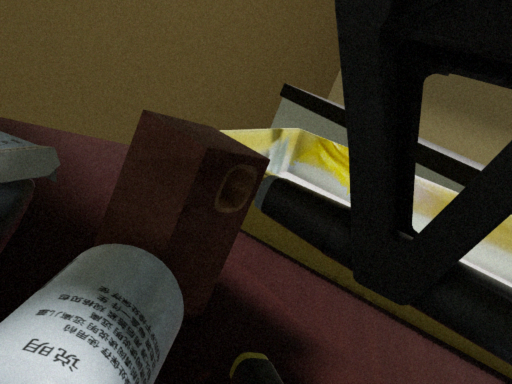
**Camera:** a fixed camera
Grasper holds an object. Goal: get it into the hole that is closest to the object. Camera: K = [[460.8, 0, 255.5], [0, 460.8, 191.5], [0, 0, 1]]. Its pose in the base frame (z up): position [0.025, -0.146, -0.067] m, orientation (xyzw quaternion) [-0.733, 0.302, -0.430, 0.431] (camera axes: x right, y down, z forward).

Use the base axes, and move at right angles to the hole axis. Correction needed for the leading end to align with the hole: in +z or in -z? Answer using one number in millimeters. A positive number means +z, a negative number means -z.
-5
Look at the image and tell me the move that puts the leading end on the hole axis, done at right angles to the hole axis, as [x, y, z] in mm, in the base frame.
[0.2, 0.0, -4.6]
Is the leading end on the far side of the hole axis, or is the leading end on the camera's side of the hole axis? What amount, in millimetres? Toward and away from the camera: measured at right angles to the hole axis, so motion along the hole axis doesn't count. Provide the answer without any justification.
camera's side, 2 mm
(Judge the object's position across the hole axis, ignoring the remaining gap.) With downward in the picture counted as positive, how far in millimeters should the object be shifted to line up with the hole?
+4 mm
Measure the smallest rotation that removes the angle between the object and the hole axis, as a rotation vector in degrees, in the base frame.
[1, 0, -6]
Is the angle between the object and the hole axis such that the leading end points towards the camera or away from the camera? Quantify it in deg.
towards, 5°
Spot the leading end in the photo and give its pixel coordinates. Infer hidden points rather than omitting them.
(265, 190)
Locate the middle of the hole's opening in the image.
(236, 188)
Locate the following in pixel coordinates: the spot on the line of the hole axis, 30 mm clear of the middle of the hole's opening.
(310, 236)
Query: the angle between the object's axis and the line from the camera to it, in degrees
64°
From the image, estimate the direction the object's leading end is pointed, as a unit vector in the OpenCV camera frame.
[-0.78, -0.43, 0.45]
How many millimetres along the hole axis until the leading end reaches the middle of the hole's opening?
10 mm
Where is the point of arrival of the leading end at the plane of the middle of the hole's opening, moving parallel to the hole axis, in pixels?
(241, 175)
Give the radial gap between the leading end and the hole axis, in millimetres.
5 mm
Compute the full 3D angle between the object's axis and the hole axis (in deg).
6°
